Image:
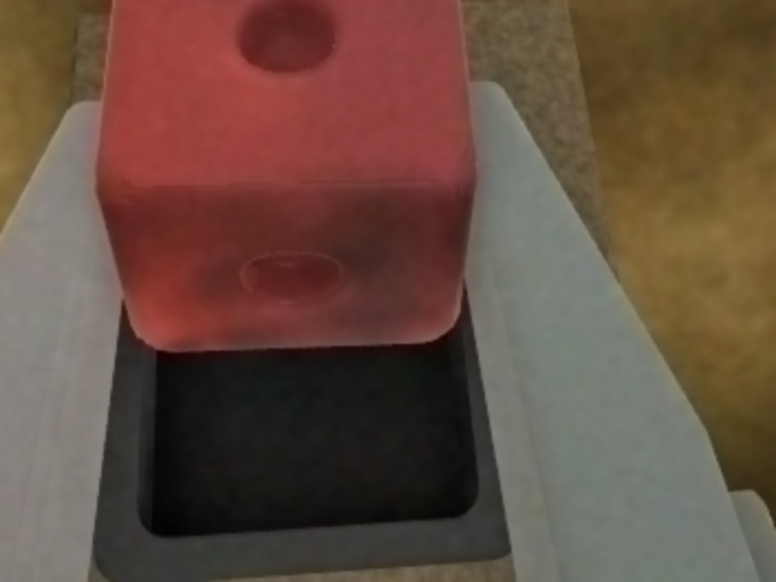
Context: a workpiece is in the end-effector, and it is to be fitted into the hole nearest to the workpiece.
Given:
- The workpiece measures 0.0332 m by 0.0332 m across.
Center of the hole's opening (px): (304, 358)
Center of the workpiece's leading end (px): (296, 214)
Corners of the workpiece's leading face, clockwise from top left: (158, 96), (433, 89), (455, 348), (137, 359)
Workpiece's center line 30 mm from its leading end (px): (287, 49)
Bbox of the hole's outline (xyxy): [136, 203, 482, 540]
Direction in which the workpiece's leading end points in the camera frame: [-0.02, 0.66, 0.75]
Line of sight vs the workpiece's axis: 30°
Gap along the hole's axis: 16 mm
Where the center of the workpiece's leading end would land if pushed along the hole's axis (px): (298, 273)
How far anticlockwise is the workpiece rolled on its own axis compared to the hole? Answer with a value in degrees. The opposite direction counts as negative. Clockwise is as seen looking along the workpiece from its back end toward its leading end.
-2
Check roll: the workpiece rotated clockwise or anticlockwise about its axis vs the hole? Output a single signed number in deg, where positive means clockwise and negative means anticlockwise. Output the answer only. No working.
+2
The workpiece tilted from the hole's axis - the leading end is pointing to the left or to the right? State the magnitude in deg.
Right, 1°
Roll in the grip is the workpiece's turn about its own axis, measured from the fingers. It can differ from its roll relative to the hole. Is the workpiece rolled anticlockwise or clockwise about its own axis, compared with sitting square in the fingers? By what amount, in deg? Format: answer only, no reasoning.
Clockwise, 2°
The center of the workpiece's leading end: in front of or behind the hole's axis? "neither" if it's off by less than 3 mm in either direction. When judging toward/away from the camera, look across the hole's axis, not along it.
Behind
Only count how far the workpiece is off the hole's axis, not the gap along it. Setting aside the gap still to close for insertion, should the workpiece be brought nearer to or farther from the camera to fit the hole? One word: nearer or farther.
nearer
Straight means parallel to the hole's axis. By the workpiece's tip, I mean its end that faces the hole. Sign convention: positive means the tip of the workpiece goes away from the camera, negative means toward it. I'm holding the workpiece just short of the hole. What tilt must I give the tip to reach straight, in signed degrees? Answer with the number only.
5
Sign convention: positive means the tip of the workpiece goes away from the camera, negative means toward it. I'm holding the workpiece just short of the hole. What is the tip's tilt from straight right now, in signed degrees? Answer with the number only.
-5
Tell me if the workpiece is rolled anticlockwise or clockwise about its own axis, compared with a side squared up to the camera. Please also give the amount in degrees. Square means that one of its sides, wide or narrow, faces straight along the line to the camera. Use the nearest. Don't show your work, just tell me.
Clockwise, 3°
